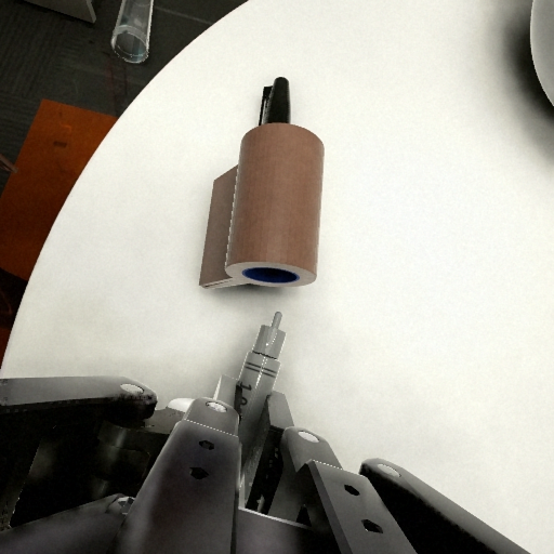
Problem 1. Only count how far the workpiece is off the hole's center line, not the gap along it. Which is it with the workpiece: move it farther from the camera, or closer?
Move it closer to the camera, 7.8 mm.

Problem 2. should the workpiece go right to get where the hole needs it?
no

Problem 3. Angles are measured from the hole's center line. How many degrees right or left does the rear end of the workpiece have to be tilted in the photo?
13° right.

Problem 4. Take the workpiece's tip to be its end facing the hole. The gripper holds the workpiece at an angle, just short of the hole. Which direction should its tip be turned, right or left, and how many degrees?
Left, 13 degrees
